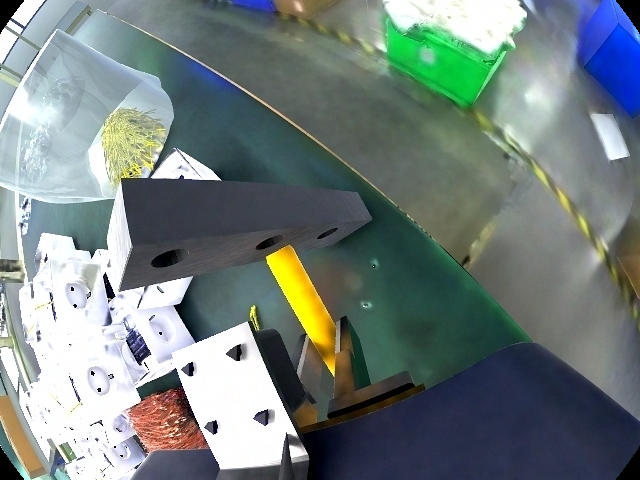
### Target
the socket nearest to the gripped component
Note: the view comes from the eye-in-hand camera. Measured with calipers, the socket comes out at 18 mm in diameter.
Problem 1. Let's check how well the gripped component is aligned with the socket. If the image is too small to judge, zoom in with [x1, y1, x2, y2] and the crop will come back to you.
[210, 170, 380, 340]
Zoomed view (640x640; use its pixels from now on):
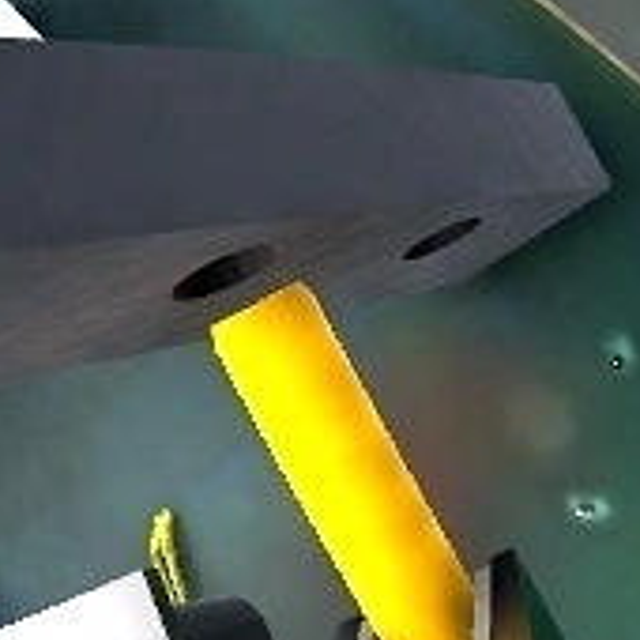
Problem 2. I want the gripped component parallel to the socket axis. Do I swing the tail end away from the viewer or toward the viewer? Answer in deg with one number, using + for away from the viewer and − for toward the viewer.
-13
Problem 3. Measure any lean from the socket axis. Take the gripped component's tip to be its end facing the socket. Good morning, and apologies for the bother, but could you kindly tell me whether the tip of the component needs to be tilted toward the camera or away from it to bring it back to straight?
Away
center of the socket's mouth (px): (224, 273)
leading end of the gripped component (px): (255, 304)
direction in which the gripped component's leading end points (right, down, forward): [-0.47, -0.88, -0.04]
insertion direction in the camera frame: [-0.44, -0.88, 0.19]
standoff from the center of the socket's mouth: 6 mm
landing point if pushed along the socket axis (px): (238, 267)
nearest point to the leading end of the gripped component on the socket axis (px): (241, 310)
